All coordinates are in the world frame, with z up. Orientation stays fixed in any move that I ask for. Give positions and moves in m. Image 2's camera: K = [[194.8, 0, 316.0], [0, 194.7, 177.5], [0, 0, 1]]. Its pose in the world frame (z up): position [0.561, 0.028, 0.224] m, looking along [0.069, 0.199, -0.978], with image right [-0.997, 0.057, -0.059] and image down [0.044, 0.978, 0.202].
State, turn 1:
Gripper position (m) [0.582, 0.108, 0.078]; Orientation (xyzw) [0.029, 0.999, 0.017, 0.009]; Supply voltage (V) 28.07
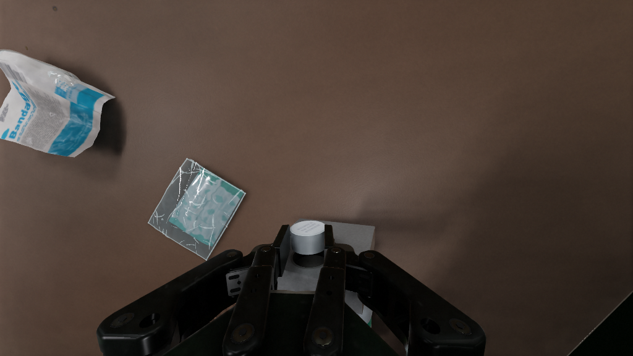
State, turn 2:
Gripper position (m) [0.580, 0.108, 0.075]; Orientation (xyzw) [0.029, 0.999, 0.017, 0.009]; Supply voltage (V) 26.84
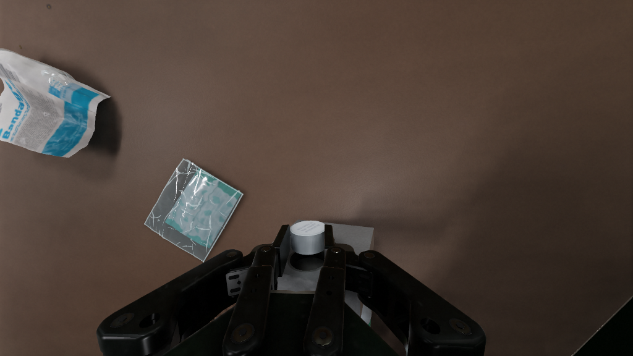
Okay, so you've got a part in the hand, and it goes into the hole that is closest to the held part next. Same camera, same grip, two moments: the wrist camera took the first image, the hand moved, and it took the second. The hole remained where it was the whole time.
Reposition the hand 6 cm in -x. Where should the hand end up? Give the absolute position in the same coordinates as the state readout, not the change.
[0.520, 0.108, 0.075]
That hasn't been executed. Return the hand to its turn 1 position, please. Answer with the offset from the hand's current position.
[0.002, 0.000, 0.003]
